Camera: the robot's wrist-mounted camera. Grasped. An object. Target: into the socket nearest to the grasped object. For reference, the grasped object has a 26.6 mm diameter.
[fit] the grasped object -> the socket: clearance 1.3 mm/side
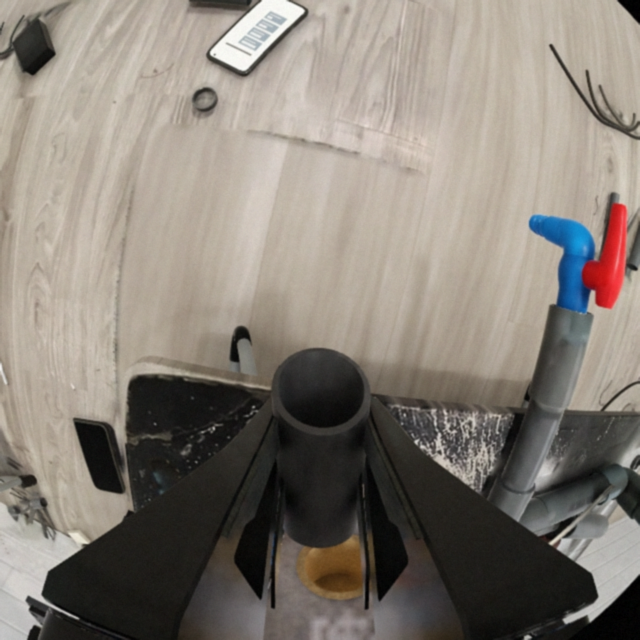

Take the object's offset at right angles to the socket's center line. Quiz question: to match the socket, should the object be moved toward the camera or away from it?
Away from it
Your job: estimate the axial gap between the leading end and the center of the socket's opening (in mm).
32 mm
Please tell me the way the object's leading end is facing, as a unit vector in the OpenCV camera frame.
[-0.01, 0.97, 0.24]
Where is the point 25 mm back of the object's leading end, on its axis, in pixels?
(320, 467)
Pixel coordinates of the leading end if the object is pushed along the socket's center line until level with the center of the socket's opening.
(320, 567)
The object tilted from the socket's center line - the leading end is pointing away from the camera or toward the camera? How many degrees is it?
0°
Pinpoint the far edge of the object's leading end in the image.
(321, 494)
